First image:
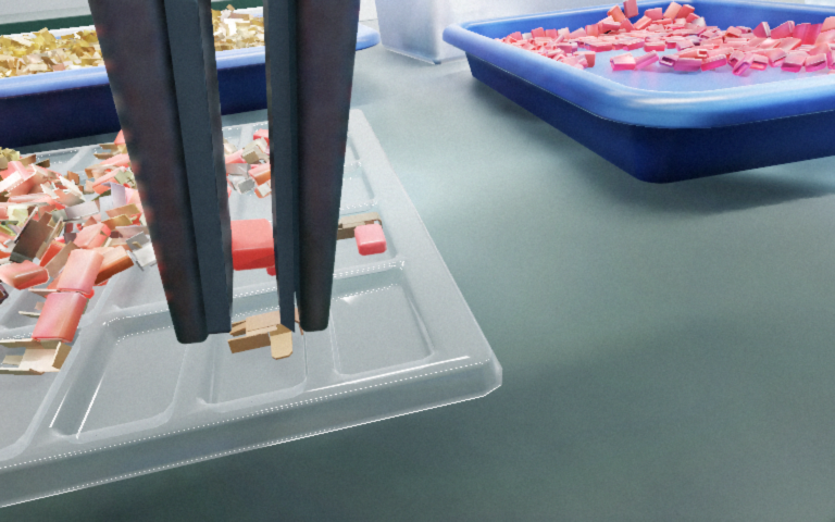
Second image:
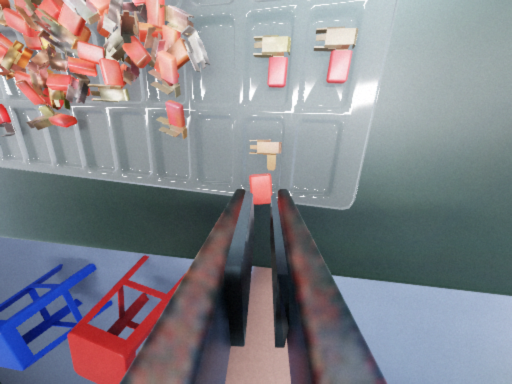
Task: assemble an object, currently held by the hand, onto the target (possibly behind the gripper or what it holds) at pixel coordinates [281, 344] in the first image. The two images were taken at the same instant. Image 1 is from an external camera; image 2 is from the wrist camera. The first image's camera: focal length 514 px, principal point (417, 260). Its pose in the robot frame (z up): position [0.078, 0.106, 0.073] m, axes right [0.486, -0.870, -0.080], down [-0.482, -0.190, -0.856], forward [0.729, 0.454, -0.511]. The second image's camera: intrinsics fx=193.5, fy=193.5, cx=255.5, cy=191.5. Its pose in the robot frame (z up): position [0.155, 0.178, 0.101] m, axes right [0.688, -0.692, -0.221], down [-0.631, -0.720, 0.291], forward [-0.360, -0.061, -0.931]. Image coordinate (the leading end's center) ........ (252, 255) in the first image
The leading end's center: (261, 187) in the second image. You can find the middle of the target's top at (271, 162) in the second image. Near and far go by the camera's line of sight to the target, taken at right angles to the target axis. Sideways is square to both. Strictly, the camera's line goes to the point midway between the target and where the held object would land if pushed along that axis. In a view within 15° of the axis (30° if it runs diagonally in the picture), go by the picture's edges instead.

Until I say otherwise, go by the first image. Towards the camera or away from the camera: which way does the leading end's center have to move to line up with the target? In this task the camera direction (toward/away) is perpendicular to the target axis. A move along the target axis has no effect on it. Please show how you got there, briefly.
Leading end at (252, 255), target at (281, 344)
Gap along the axis ≈ 25.1 mm
Pushed straight on, it lands at (282, 362)
Its miss has a component of 17.2 px towards the camera
Scale that way ≈ 2.99 px/mm
Offset = 17.2 / 2.99 = 5.8 mm
Final answer: away
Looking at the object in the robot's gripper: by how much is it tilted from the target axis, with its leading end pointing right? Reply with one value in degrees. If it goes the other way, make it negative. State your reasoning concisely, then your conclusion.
Leading end at (252, 255)
10 mm back along its center line: (248, 203)
If it were straight, that would be at (237, 203)
The difference has a component of 10.7 px right
At about 6.25 px/mm, that's 10.7 / 6.25 = 1.7 mm
Its tail end leans asin(1.7 / 10) = 10° that way, so its leading end points left
Final answer: -10
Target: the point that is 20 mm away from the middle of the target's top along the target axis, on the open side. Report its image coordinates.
(258, 264)
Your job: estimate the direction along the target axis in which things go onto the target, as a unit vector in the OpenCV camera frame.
[0.08, 0.86, 0.51]
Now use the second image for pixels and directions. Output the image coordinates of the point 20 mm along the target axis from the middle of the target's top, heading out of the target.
(263, 170)
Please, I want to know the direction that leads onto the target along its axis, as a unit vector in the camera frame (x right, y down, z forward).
[0.22, -0.29, 0.93]
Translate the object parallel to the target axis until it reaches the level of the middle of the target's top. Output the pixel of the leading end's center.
(270, 174)
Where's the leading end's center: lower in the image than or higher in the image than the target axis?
lower
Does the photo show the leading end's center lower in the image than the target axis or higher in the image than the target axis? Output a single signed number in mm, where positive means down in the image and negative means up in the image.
5.8
